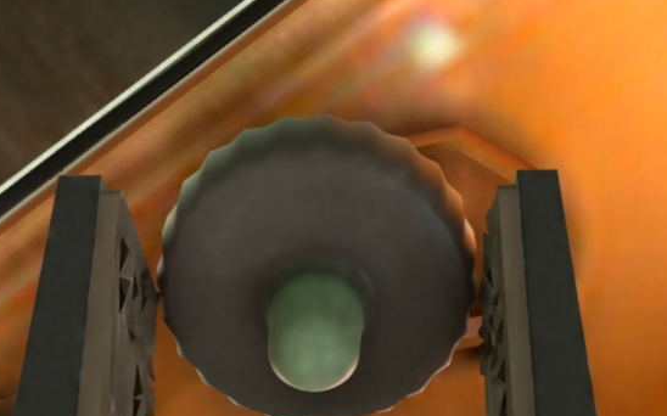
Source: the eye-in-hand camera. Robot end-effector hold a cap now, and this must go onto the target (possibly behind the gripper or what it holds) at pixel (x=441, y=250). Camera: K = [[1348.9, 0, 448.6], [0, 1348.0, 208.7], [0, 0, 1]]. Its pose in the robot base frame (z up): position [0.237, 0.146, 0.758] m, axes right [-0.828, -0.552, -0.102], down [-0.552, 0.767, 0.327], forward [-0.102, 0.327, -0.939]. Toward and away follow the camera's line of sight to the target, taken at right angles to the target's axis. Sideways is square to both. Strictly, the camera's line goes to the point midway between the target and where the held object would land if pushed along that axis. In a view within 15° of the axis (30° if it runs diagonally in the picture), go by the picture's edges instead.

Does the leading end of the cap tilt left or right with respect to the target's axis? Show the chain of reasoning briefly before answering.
Leading end at [320, 256]
20 mm back along its center line: [314, 342]
If it were straight, that would be at [282, 327]
The difference has a component of 35.0 px right
At about 9.82 px/mm, that's 35.0 / 9.82 = 3.6 mm
Its back end leans asin(3.6 / 20) = 10° that way, so its leading end points left
Answer: left

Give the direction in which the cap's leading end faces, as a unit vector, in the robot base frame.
[0.18, 0.02, -0.98]

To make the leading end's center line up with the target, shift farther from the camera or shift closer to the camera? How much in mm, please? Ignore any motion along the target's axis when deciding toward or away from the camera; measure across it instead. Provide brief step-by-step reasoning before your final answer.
Leading end at [320, 256], target at [441, 250]
Gap along the axis ≈ 19.0 mm
Pushed straight on, it lands at [348, 203]
Its miss has a component of 8.3 px closer to the camera
Scale that way ≈ 7.19 px/mm
Offset = 8.3 / 7.19 = 1.2 mm
Answer: 1.2 mm farther

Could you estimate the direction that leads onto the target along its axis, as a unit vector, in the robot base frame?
[0.00, 0.00, -1.00]

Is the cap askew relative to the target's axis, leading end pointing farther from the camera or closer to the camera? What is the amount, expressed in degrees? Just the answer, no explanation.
1° closer

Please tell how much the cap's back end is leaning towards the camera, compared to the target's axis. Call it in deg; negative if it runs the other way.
-1

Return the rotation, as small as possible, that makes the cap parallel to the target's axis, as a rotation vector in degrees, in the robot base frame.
[-1, 10, 0]

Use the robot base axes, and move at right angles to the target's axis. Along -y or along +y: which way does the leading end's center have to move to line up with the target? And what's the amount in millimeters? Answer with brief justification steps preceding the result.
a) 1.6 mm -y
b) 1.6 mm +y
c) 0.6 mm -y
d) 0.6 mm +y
Move right ≈ 13.4 mm, along [-0.98, -0.21, 0.00]
Move farther from the camera ≈ 1.2 mm, along [-0.21, 0.98, 0.00]
y: 13.4 × -0.21 + 1.2 × 0.98 = -1.6 mm
Answer: a
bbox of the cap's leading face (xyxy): [163, 110, 474, 389]
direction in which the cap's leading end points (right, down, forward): [-0.06, -0.41, 0.91]
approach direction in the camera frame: [0.10, -0.33, 0.94]
